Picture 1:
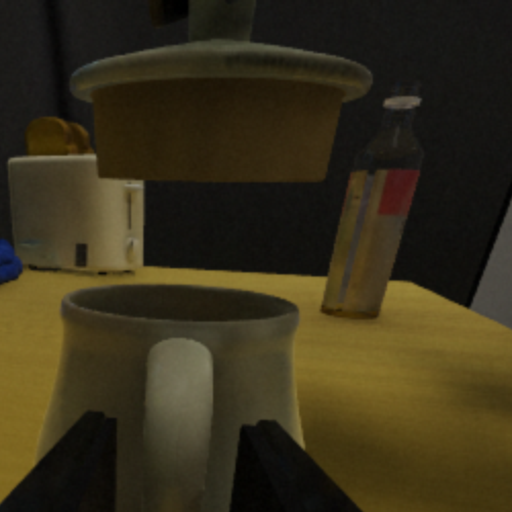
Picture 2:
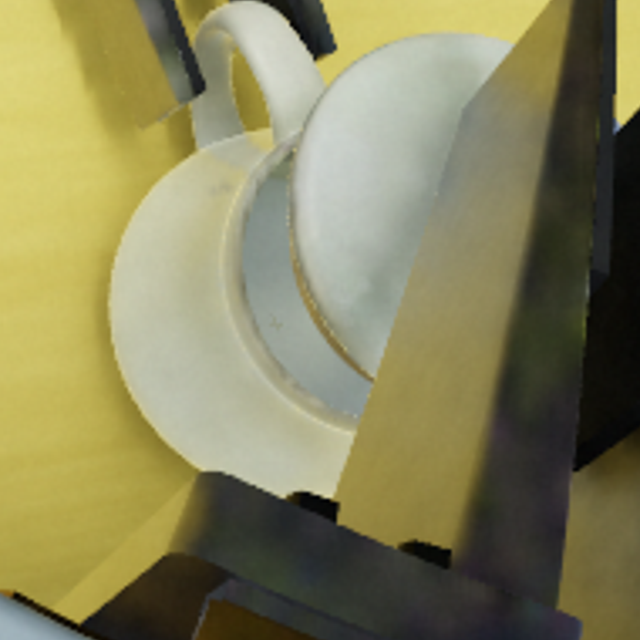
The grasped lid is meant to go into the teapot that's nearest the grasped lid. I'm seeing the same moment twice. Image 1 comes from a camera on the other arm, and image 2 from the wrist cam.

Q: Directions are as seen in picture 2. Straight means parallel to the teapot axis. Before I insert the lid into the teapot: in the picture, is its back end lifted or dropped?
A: Lifted

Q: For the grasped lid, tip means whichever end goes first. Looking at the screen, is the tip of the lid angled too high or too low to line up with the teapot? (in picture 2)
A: Too low

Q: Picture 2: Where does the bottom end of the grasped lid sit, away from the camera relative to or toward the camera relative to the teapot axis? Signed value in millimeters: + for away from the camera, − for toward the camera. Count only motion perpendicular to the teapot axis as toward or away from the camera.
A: -5.0

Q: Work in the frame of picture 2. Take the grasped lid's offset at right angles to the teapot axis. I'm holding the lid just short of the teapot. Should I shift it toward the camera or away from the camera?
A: I should shift it away from the camera.

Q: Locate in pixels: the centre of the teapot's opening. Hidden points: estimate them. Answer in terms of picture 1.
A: (179, 299)

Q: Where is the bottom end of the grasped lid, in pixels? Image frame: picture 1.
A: (208, 179)

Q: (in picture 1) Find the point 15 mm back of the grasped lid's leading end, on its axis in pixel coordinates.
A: (215, 95)

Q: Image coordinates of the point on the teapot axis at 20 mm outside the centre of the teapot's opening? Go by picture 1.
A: (185, 210)

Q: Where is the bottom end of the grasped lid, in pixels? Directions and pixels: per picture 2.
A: (444, 250)

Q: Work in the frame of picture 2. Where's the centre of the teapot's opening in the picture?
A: (397, 267)

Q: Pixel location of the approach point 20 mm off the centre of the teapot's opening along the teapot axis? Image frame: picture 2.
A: (447, 243)

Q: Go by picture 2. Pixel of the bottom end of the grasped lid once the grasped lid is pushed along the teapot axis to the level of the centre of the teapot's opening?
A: (376, 282)

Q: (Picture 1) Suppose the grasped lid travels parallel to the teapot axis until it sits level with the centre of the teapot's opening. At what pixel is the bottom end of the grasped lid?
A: (198, 299)
